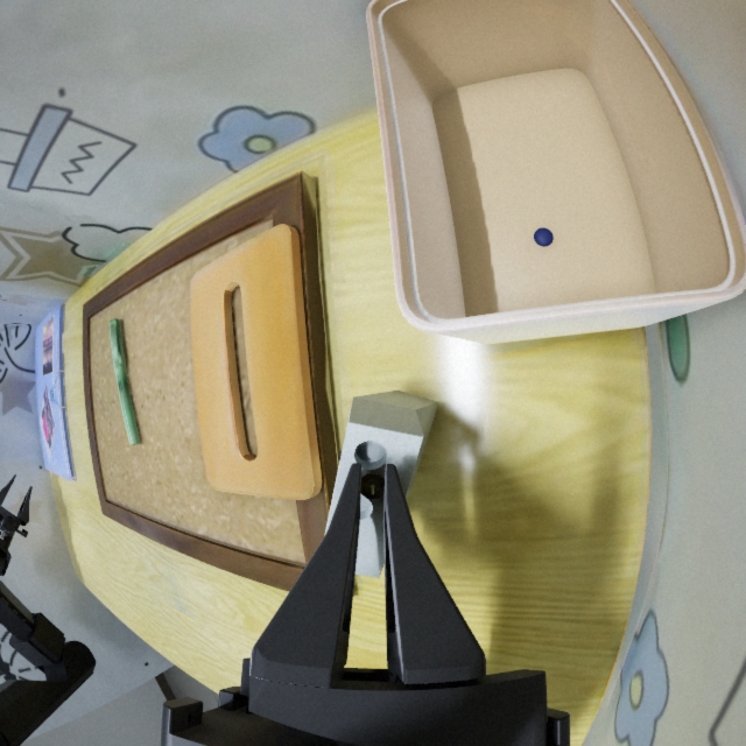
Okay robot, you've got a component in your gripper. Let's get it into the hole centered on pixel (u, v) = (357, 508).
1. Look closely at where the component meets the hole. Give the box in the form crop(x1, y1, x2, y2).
crop(260, 380, 420, 540)
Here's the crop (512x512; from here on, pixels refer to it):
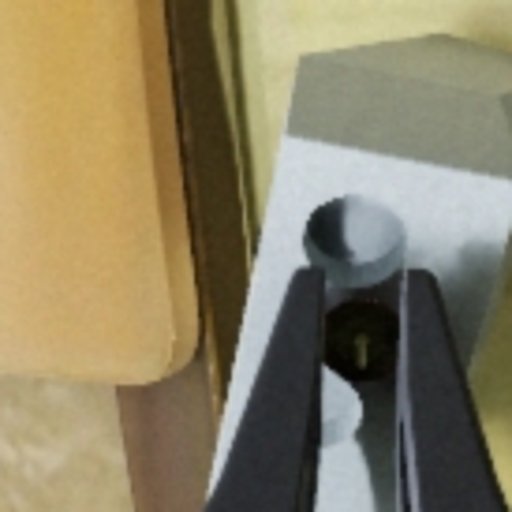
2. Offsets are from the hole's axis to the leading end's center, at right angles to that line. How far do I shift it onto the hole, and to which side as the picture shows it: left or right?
5.7 mm to the left
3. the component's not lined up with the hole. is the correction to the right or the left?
to the left
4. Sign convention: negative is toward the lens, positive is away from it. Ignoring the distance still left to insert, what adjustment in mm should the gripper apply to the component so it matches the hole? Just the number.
14.0
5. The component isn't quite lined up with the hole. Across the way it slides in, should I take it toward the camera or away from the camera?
away
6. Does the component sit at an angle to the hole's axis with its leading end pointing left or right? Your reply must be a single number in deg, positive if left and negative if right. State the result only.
0
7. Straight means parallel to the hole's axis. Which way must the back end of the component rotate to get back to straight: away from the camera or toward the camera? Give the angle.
Away from the camera, 8°
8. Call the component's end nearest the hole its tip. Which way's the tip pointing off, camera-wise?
Away from the camera.
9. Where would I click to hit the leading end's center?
(361, 333)
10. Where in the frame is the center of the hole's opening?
(313, 410)
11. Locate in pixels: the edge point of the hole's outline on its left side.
(264, 408)
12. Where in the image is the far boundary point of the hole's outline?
(312, 448)
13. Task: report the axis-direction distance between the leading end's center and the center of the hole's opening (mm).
3.1 mm
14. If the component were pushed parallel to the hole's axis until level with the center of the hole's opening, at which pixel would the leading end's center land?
(361, 320)
